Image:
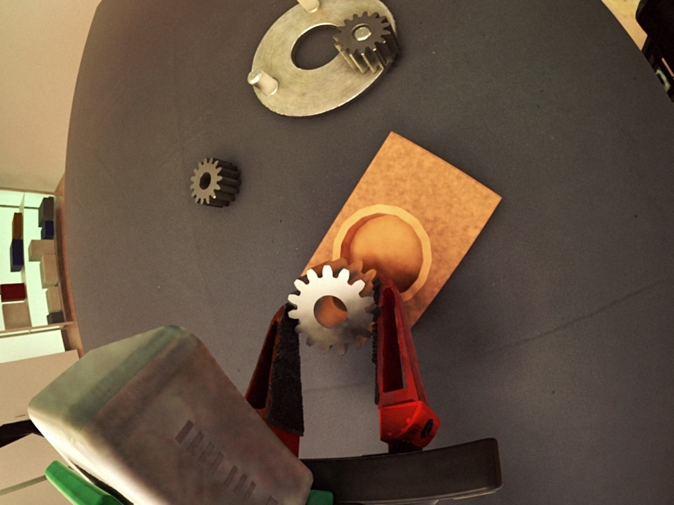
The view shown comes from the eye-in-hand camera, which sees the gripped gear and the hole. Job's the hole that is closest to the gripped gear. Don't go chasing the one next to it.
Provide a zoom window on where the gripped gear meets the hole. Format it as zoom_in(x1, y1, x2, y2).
zoom_in(210, 150, 480, 420)
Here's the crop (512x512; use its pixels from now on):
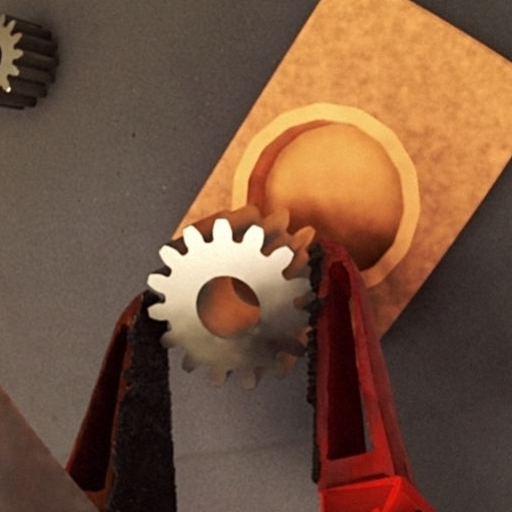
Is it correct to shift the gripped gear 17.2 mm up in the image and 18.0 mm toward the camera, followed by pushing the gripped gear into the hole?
Not yet. Swing the gripped gear's tail end 8° up in the image and 4° away from the camera, pivoting on its leading end. Then make that move, and slide it straight in.
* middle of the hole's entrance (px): (321, 201)
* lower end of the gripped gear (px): (258, 280)
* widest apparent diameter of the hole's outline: 164 px
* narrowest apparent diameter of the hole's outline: 157 px
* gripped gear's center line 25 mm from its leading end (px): (228, 307)
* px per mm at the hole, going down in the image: 3.5
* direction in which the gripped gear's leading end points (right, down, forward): [0.31, -0.12, 0.94]
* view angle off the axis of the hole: 16°
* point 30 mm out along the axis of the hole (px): (288, 203)
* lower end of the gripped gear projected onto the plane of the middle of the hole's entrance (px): (278, 272)
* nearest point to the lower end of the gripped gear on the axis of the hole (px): (304, 202)
